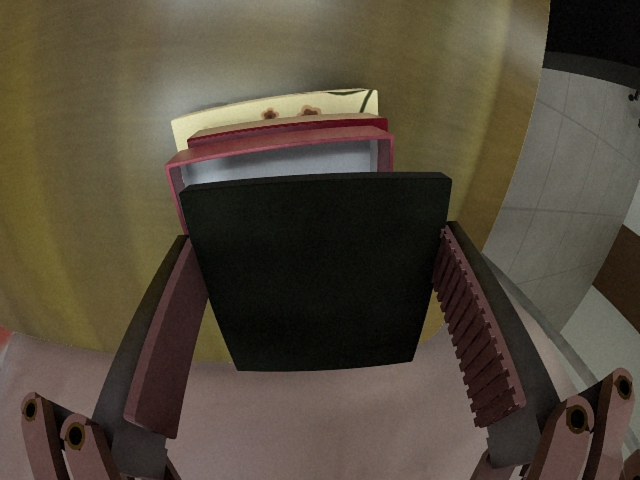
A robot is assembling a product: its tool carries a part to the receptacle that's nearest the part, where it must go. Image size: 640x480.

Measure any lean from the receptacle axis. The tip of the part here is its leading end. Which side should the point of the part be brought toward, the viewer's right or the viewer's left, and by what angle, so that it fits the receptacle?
The viewer's left, 9°
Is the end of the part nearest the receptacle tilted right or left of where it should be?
right
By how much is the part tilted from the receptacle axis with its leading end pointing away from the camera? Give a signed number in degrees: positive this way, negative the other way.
+5
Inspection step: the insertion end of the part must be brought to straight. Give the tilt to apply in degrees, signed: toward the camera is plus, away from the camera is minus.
5°
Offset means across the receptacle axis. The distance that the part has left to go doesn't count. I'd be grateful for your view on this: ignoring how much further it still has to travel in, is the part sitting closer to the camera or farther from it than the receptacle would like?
farther
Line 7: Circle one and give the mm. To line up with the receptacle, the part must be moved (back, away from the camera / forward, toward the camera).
Forward, toward the camera, 4.4 mm
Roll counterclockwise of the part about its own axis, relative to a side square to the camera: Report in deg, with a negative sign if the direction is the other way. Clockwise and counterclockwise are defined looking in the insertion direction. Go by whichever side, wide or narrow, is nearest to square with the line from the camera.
0
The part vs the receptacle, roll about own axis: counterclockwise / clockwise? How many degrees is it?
Clockwise, 1°
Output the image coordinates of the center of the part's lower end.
x=320, y=286
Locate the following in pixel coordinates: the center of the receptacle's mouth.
x=293, y=249
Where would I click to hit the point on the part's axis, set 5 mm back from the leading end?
x=321, y=296
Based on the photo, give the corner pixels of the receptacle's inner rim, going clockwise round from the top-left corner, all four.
x=167, y=167, x=391, y=138, x=378, y=303, x=224, y=330
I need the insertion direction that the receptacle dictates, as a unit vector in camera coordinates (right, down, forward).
[-0.20, -0.52, 0.83]
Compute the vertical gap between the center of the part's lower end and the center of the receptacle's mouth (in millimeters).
20.2 mm
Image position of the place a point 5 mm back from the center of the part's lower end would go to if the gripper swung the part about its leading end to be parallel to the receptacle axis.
x=323, y=296
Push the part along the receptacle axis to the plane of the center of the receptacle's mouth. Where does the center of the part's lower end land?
x=310, y=254
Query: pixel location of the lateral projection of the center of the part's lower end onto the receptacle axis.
x=300, y=282
